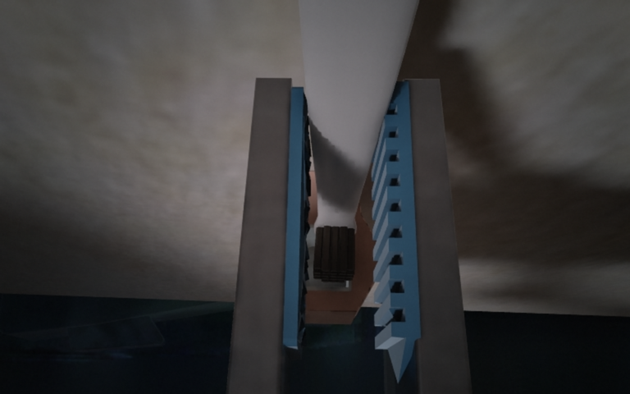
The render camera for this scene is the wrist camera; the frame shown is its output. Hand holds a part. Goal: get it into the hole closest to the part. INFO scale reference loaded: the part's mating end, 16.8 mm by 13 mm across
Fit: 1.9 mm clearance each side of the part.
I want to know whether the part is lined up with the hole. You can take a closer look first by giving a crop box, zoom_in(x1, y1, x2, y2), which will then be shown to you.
zoom_in(240, 160, 420, 340)
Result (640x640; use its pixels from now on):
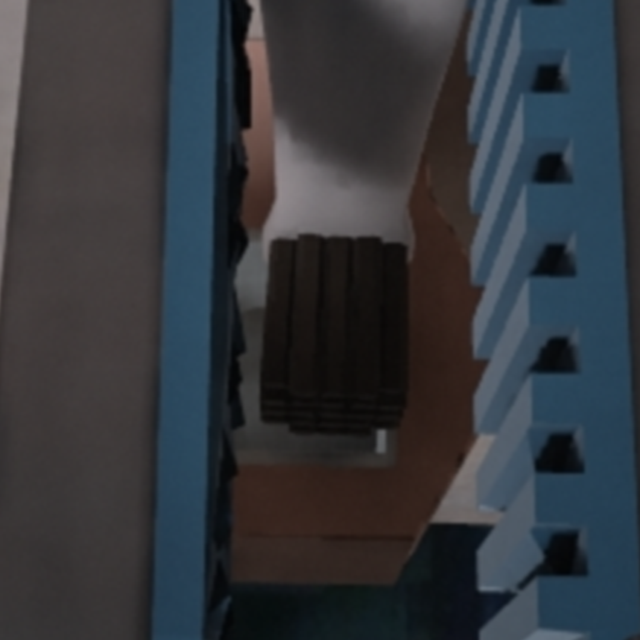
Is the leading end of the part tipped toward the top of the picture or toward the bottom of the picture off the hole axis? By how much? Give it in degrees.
0°
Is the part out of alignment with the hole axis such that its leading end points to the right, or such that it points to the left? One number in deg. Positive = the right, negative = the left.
0
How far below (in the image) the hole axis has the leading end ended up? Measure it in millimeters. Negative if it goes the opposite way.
+2.9
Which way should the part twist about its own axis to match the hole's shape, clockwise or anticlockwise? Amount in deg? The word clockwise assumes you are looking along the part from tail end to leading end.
anticlockwise, 1°
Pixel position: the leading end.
(332, 347)
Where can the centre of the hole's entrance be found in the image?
(304, 344)
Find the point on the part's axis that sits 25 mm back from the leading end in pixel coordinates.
(339, 278)
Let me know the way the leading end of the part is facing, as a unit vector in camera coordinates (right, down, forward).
[0.01, 0.32, 0.95]
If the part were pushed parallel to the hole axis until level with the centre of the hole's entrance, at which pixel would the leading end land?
(330, 373)
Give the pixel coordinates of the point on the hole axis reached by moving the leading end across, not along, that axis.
(304, 316)
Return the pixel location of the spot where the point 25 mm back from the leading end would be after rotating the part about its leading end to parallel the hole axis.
(336, 280)
